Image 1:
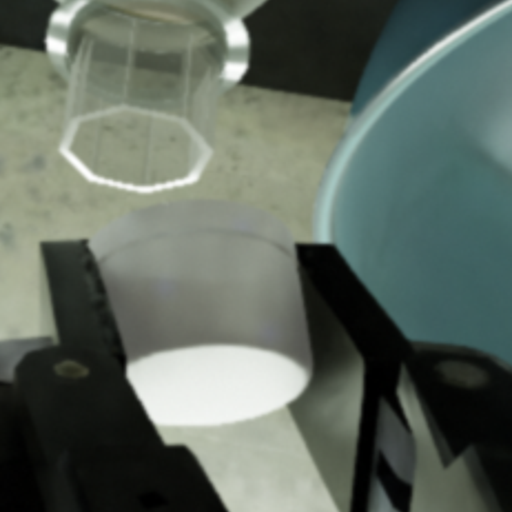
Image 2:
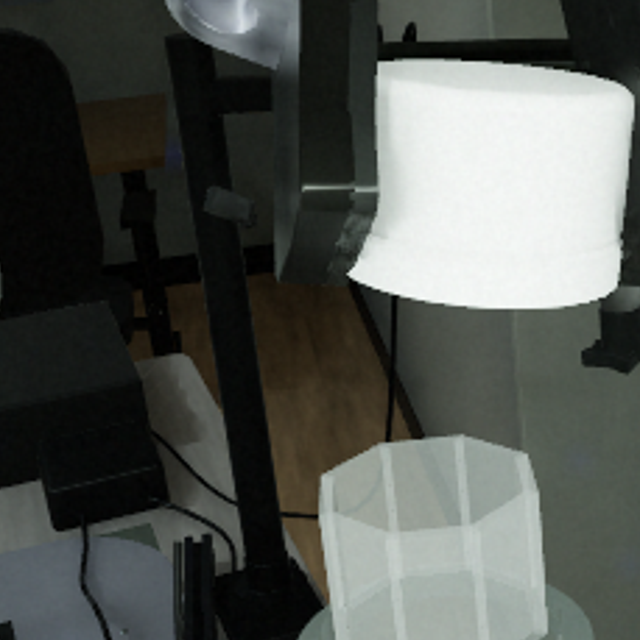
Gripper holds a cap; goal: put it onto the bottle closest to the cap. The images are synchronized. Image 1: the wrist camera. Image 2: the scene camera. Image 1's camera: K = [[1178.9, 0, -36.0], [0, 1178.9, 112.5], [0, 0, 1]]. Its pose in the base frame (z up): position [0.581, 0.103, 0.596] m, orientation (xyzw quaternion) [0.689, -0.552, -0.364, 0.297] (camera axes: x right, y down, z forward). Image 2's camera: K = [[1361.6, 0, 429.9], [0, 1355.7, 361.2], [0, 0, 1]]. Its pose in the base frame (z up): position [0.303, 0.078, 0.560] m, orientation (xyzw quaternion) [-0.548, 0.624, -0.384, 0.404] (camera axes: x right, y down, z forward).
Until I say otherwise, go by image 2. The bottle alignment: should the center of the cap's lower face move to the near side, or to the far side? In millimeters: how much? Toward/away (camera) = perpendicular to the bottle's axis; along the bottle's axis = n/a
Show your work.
Image 2: leading end at (476, 269), bottle at (425, 482)
Image 1: leading end at (187, 254), bottle at (134, 150)
Let g be the gap along the axis, d the offset away from image 2's camera, and s the offset to the right in image 2
s ≈ 7.2 mm
In image 2 it looks 21.5 mm out along the axis: 0.89 g + 0.46 d - 0.01 s = 21.5
In image 1 it looks 13.5 mm out along the axis: 0.83 g - 0.54 d + 0.13 s = 13.5
Solving: g = 20.2 mm, d = 7.8 mm
Answer: near side, 7.8 mm
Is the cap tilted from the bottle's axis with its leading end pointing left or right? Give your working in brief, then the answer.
Leading end at (476, 269)
10 mm back along its center line: (484, 174)
If it were straight, that would be at (469, 176)
The difference has a component of 15.6 px right
At about 9.9 px/mm, that's 15.6 / 9.9 = 1.6 mm
Its back end leans asin(1.6 / 10) = 9° that way, so its leading end points left
Answer: left
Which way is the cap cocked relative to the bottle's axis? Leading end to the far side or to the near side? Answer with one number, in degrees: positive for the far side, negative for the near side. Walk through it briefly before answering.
If it were straight, the cap would be seen about 71° from end-on
It's seen about 76° from end-on
Its back end leans 76 - 71 = 5° to the far side, so its leading end points to the near side
Answer: -5
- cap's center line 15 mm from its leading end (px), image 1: (199, 353)
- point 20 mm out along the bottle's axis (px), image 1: (121, 265)
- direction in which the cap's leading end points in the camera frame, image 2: [-0.07, 0.95, 0.31]
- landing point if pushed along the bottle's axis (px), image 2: (489, 443)
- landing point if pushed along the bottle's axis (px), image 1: (196, 135)
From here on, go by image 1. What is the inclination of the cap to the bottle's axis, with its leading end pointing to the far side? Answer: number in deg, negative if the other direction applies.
1
